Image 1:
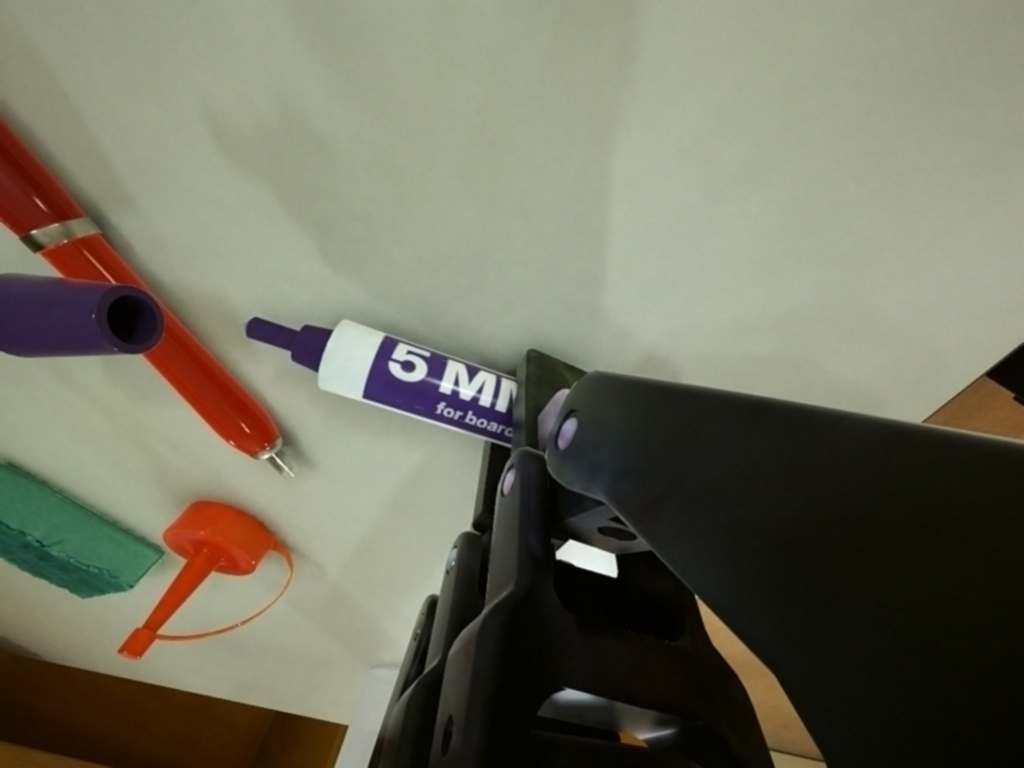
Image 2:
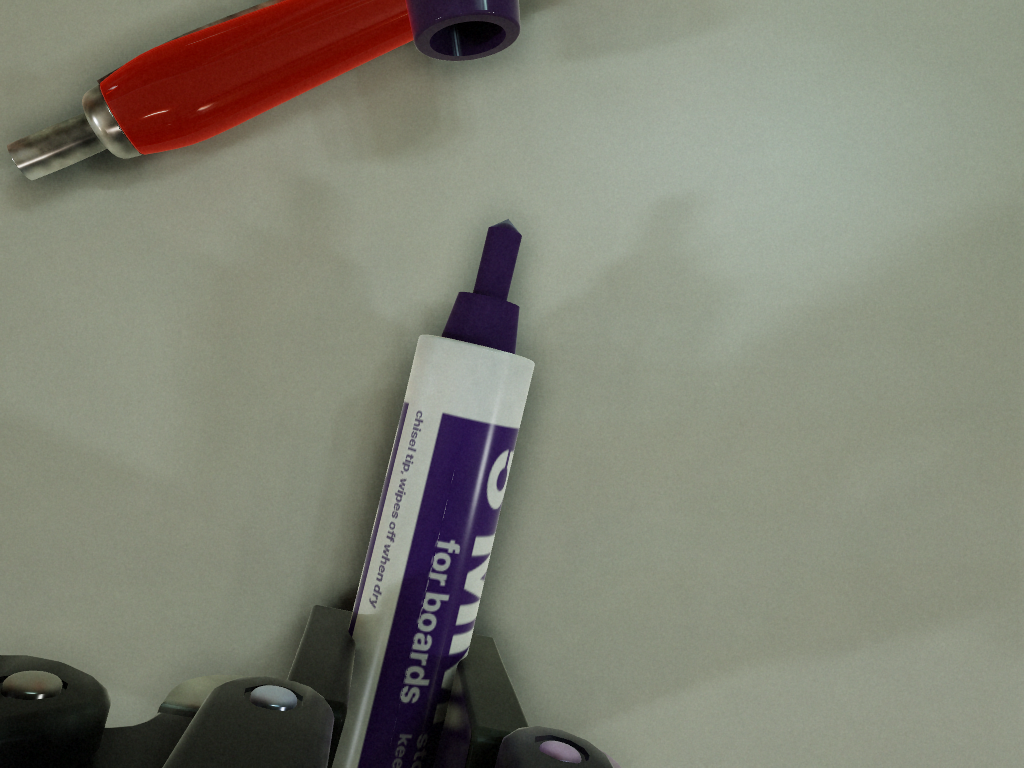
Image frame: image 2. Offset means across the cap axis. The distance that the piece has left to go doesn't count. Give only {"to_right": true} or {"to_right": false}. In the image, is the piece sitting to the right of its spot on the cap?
{"to_right": true}

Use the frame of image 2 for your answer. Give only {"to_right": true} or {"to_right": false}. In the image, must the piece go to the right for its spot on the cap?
{"to_right": false}

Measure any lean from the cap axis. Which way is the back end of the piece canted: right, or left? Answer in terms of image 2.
It's canted left.

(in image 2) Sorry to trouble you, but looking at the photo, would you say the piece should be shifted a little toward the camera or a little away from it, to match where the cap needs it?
away

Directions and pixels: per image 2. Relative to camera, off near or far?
Near

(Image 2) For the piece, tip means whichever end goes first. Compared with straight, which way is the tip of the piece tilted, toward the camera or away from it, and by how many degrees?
Away from the camera, 3.3°

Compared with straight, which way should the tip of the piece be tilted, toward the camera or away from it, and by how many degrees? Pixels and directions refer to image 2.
Toward the camera, 3.3°
